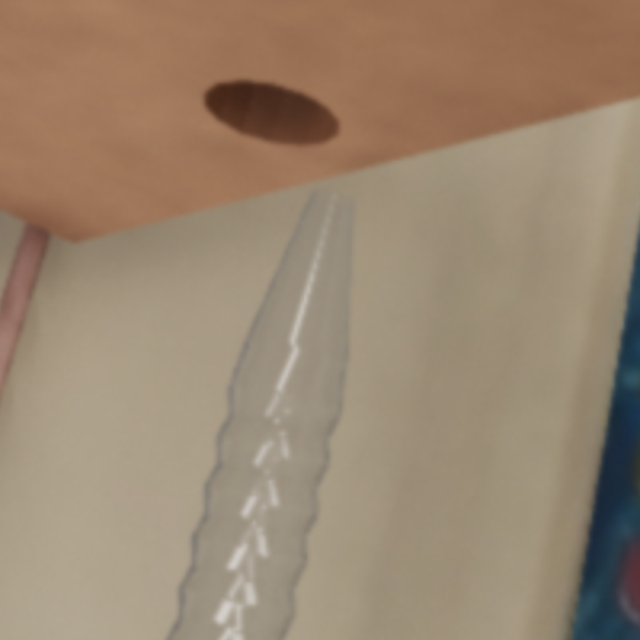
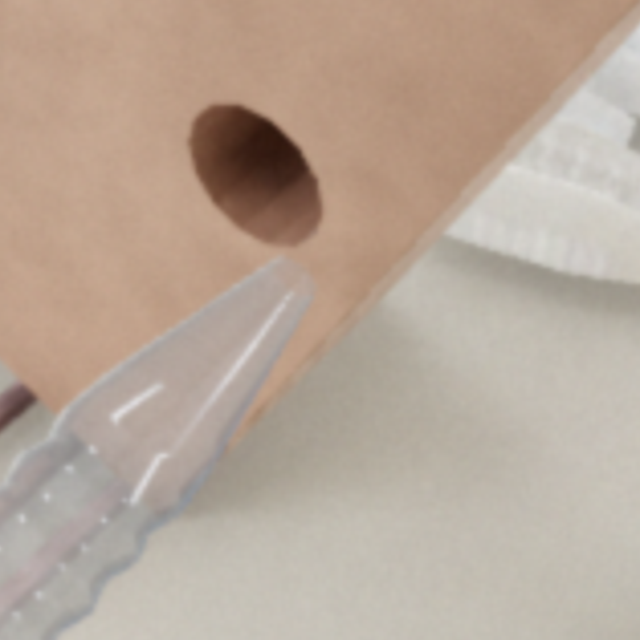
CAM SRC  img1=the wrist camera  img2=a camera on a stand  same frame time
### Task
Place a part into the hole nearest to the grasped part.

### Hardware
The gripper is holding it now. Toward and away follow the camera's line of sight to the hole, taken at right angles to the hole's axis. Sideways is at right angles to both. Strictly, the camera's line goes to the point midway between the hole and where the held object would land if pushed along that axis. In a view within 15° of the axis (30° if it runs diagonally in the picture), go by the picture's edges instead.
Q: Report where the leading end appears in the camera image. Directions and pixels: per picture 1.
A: (333, 196)
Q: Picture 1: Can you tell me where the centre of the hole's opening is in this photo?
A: (271, 114)
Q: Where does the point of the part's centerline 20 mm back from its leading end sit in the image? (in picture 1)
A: (279, 427)
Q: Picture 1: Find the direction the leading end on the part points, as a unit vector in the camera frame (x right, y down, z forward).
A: [0.21, -0.93, 0.31]
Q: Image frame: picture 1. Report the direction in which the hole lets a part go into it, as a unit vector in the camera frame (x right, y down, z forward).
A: [0.20, -0.89, 0.40]
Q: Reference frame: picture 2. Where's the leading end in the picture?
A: (294, 277)
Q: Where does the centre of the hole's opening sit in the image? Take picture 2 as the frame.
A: (254, 176)
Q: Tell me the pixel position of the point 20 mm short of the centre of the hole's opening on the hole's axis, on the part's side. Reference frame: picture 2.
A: (56, 343)
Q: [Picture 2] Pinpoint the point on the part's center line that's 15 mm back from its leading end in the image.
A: (151, 429)
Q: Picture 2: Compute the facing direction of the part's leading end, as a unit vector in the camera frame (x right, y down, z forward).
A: [0.58, -0.62, 0.53]
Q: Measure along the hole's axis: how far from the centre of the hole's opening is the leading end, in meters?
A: 0.0048 m
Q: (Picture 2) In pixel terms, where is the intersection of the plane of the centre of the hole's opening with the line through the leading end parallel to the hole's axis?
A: (336, 238)
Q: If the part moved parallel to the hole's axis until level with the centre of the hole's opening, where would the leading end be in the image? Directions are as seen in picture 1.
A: (345, 146)
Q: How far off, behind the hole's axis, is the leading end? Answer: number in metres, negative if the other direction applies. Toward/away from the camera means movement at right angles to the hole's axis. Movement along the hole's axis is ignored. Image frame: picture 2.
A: -0.0023
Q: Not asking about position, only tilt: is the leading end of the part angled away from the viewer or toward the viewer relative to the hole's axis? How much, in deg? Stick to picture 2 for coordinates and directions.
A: 4° toward
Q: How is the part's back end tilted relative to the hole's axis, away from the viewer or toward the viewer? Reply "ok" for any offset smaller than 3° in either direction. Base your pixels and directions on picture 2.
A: away
